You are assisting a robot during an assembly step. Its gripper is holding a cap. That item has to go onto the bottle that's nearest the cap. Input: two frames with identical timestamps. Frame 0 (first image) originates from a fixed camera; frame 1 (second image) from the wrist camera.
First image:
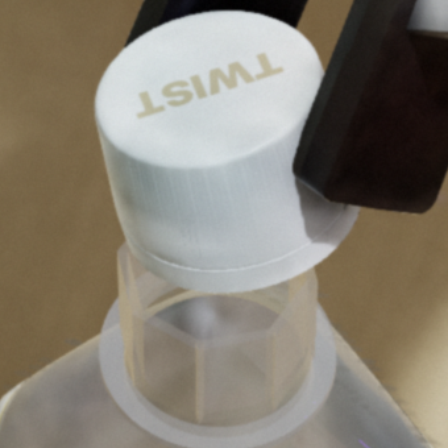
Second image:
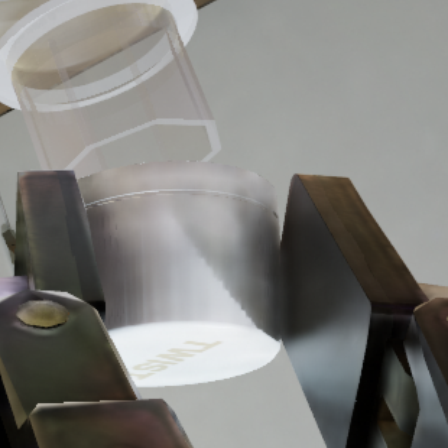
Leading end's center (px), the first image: (242, 204)
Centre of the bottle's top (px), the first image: (217, 267)
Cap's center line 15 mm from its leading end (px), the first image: (219, 122)
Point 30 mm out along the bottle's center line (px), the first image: (218, 130)
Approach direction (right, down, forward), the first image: [-0.06, 0.59, 0.81]
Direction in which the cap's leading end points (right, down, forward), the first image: [0.16, 0.71, 0.69]
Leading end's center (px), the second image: (157, 209)
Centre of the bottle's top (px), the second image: (136, 167)
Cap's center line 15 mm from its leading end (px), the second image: (164, 311)
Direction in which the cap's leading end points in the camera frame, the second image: [-0.01, -0.94, 0.33]
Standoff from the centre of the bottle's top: 9.2 mm
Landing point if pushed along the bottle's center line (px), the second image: (136, 152)
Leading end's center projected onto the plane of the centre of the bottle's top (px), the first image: (242, 245)
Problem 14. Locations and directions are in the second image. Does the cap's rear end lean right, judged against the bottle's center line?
No
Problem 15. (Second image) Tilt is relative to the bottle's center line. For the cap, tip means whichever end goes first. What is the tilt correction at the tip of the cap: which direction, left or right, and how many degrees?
Left, 15°
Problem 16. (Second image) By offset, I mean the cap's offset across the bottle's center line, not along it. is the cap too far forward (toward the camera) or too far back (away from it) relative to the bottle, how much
too far forward, 4.8 mm
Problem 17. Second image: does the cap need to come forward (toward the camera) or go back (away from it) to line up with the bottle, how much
back, 4.8 mm
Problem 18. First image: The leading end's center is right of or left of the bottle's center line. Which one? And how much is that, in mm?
3.2 mm right
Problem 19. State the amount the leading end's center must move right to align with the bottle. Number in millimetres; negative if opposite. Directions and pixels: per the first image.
-3.2
